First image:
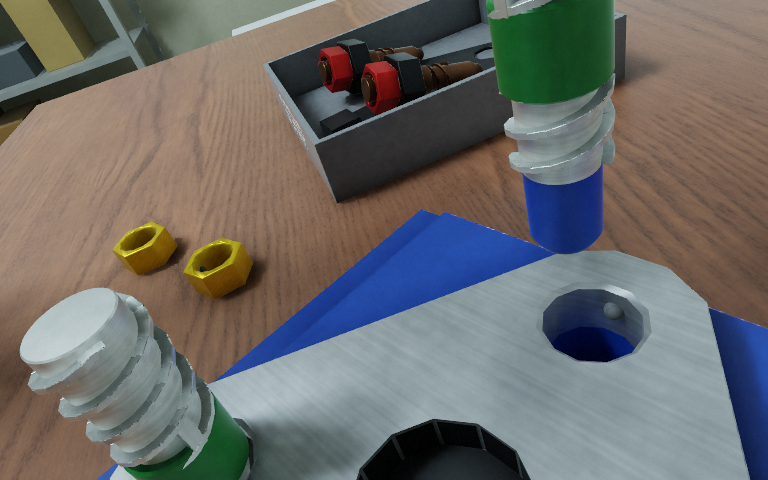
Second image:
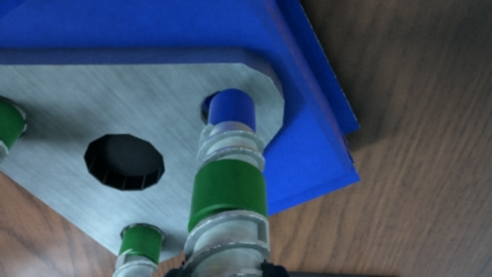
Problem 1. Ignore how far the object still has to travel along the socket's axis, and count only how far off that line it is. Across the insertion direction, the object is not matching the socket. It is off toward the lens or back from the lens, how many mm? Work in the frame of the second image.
Toward the lens, 14.3 mm.

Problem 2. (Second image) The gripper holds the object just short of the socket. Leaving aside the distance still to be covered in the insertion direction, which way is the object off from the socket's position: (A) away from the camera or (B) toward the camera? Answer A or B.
B

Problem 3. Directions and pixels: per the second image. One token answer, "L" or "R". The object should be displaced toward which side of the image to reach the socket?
L

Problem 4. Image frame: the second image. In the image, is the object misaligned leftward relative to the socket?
No

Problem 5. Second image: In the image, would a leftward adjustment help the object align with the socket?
Yes
